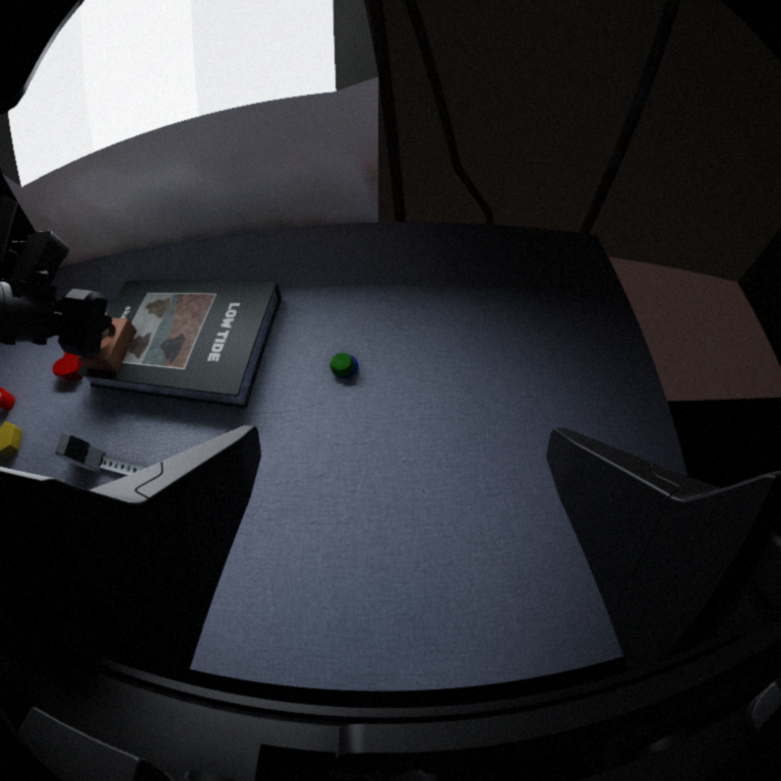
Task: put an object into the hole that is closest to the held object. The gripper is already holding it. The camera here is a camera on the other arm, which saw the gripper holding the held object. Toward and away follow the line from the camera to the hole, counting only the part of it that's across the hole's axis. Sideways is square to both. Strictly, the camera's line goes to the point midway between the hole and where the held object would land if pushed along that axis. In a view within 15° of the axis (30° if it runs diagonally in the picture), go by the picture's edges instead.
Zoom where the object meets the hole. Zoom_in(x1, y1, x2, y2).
zoom_in(50, 280, 160, 390)
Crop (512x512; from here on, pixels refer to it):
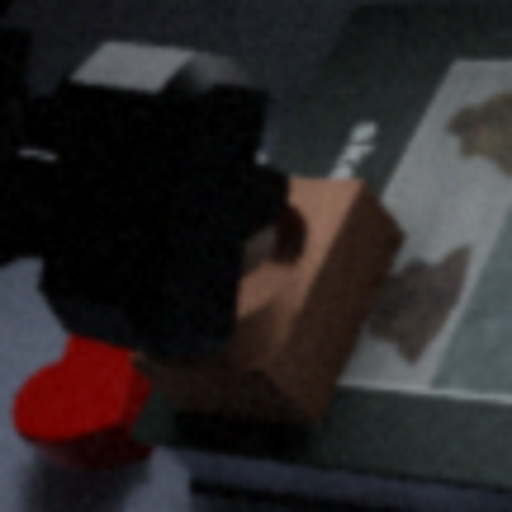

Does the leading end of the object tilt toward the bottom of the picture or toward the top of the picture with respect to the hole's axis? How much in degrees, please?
Down, 2°

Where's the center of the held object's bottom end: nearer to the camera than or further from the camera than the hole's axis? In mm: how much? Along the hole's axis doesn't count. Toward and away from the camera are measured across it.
Hard to tell from this view: somewhere between 8 mm nearer and 2 mm further. I'd look again from closer, or from another side.

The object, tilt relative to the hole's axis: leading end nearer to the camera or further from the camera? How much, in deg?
Nearer, 2°

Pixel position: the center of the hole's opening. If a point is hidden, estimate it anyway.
(250,260)

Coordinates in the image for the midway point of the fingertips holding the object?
(229,189)

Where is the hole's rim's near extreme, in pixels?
(278,291)

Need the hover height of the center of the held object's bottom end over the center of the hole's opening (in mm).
5 mm
